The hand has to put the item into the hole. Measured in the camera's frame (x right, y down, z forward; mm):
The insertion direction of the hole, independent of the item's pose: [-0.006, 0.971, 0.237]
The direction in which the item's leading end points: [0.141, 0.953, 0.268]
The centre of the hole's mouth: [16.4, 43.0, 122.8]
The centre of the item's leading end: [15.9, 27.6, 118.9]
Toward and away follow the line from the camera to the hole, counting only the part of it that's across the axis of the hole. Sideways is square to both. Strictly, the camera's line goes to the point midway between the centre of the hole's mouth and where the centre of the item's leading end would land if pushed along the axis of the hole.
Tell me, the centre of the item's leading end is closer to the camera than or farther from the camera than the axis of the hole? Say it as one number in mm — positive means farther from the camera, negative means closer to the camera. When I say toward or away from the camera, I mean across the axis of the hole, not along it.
-0.3

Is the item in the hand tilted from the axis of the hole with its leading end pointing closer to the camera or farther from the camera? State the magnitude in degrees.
farther, 3.2°

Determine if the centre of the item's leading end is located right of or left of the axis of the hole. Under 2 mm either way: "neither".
neither

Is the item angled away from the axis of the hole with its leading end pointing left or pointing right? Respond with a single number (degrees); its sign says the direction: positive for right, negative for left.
8.0
